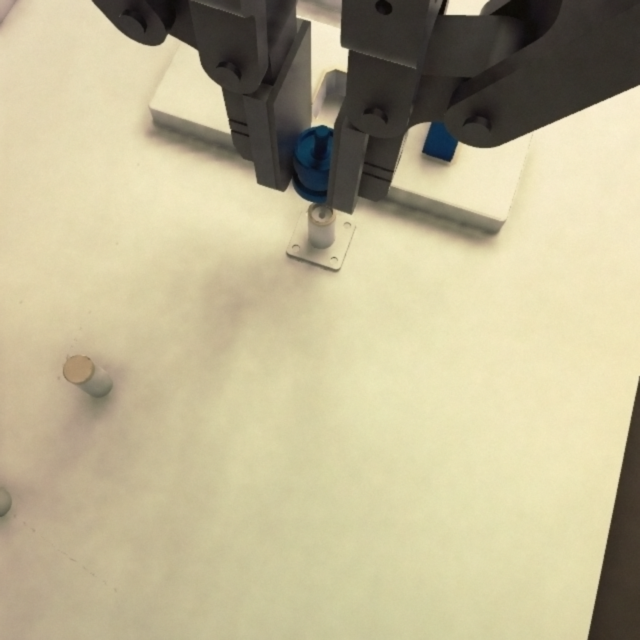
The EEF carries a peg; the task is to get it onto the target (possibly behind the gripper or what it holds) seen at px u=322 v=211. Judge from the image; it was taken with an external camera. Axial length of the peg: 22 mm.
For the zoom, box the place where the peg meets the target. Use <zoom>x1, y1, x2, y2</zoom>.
<zoom>240, 90, 390, 240</zoom>
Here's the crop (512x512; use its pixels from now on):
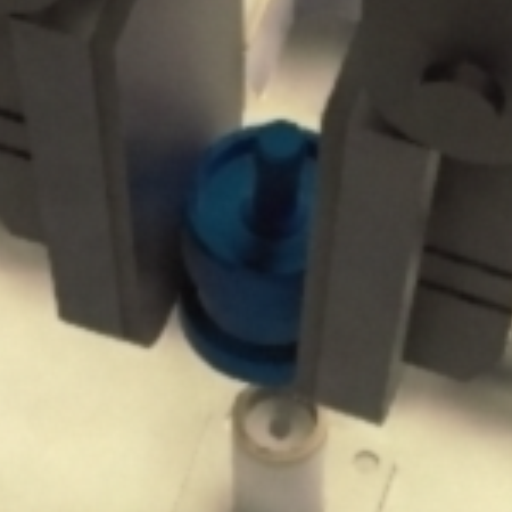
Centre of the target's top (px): [280, 416]
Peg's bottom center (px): [265, 311]
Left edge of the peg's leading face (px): [175, 306]
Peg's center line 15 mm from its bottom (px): [273, 198]
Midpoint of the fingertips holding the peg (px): [270, 218]
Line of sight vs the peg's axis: 32°
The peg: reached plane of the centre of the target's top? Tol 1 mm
No
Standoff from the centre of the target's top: 9.5 mm
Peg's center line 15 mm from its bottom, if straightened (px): [270, 200]
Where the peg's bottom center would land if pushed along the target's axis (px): [263, 372]
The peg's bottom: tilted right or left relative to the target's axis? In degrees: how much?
1° left
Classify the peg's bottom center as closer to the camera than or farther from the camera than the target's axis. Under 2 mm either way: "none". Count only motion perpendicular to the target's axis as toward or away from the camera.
Farther
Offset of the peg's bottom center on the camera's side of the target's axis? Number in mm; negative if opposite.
-3.9
